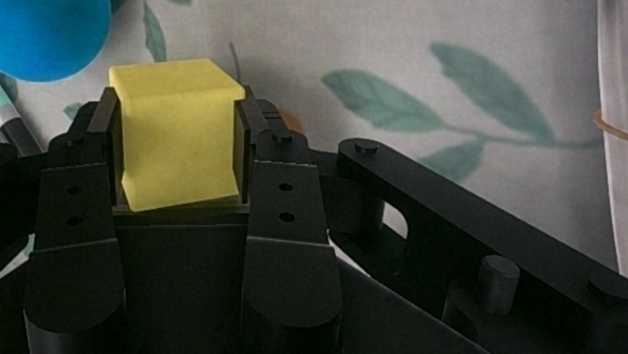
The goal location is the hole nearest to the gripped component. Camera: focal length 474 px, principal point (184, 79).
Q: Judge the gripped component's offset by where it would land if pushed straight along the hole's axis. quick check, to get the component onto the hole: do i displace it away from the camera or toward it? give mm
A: away from the camera, 4.6 mm

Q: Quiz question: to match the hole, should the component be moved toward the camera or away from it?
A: Away from it

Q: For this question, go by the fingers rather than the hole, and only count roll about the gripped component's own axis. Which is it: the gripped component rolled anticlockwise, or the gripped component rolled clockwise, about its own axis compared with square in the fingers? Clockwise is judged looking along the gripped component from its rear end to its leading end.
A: Anticlockwise

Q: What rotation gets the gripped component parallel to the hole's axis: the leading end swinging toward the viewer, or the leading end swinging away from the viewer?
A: Toward

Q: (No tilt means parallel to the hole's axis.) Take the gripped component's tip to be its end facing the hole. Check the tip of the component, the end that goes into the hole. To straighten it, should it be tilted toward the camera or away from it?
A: Toward the camera

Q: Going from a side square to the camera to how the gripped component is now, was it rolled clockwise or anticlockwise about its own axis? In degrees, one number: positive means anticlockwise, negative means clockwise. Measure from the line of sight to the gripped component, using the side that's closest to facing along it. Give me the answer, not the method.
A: 15

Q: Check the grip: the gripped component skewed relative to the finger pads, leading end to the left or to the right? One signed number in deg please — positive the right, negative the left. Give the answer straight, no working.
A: 0

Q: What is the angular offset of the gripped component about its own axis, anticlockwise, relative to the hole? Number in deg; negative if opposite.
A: 12
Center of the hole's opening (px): (174, 174)
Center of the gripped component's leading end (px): (174, 177)
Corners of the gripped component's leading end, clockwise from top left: (113, 161), (207, 148), (244, 195), (131, 214)
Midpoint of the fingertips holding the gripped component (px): (177, 120)
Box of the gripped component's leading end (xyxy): [113, 148, 244, 214]
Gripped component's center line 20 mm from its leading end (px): (173, 122)
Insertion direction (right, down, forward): [0.00, 0.96, 0.26]
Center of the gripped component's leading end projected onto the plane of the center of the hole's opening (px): (174, 180)
